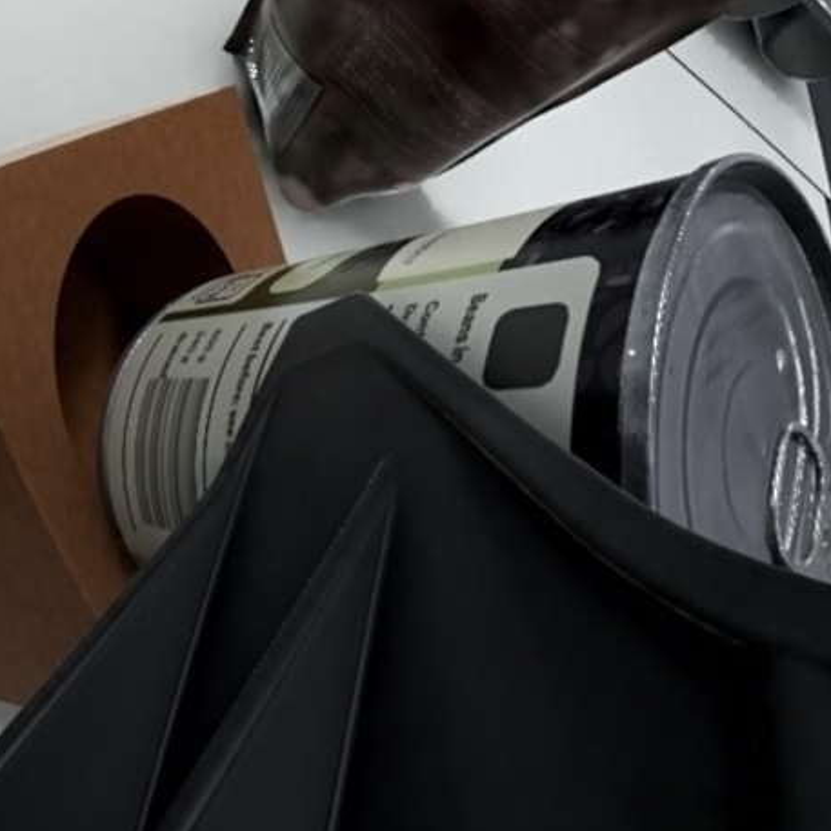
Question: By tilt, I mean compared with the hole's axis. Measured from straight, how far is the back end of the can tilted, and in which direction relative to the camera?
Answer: 25°, toward the camera
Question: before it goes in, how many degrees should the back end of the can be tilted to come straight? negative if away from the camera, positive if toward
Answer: -25°
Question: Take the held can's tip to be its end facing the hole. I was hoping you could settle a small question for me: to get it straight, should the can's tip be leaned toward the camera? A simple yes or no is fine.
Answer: Yes
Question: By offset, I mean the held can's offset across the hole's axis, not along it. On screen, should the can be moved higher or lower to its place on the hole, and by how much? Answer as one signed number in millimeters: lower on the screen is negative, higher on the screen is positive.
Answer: +19.2 mm
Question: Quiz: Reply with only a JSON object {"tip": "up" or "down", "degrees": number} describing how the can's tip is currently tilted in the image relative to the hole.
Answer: {"tip": "up", "degrees": 3}
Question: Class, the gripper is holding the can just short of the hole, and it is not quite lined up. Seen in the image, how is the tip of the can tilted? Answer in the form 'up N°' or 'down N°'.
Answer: up 3°
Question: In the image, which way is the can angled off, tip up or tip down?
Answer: Tip up
